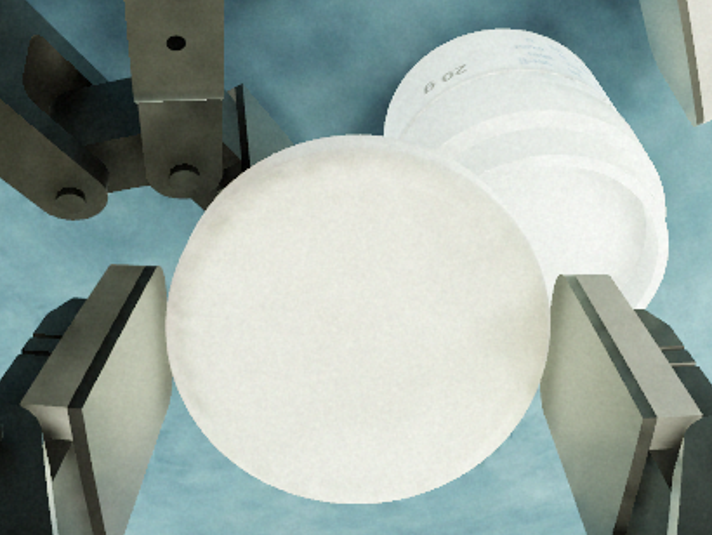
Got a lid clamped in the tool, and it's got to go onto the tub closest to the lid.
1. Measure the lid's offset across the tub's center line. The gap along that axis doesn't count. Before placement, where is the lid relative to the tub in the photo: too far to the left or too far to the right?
It's too far to the left.
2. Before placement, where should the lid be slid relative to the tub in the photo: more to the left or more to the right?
It should be slid more to the right.
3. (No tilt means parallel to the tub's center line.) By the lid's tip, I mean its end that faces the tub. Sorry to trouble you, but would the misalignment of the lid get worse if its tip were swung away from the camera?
Yes
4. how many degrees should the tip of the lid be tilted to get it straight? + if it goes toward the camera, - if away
+19°
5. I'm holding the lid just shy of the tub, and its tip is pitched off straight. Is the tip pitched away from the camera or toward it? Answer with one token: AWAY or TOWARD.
AWAY
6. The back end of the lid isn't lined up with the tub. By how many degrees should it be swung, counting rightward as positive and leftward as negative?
-4°
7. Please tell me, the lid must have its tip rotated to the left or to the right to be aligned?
To the right.
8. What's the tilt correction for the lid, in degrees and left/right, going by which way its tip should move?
4° right
